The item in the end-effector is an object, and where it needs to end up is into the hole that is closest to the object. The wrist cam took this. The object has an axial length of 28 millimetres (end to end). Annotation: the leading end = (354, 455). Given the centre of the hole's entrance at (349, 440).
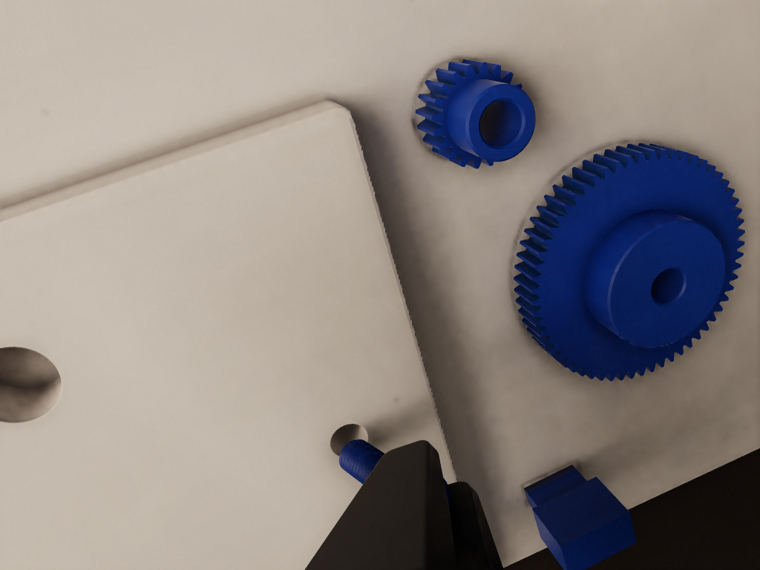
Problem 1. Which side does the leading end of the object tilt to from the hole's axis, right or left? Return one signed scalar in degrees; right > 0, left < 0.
-18.3
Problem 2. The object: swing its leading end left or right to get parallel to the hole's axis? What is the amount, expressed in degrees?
18.3 deg right
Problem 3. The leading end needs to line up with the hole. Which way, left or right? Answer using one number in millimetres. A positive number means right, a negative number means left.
0.3
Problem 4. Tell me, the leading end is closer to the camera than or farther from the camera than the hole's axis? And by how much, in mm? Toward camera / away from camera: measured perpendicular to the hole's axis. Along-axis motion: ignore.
0.5 mm farther
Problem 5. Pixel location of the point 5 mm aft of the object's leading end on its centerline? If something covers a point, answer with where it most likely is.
(365, 463)
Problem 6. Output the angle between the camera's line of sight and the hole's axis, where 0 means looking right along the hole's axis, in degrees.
36.6
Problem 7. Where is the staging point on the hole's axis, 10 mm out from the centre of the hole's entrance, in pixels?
(360, 465)
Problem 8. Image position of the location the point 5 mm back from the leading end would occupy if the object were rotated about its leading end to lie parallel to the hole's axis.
(360, 468)
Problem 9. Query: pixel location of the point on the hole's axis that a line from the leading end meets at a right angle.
(354, 453)
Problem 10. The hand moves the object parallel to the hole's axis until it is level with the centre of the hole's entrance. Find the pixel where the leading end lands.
(349, 443)
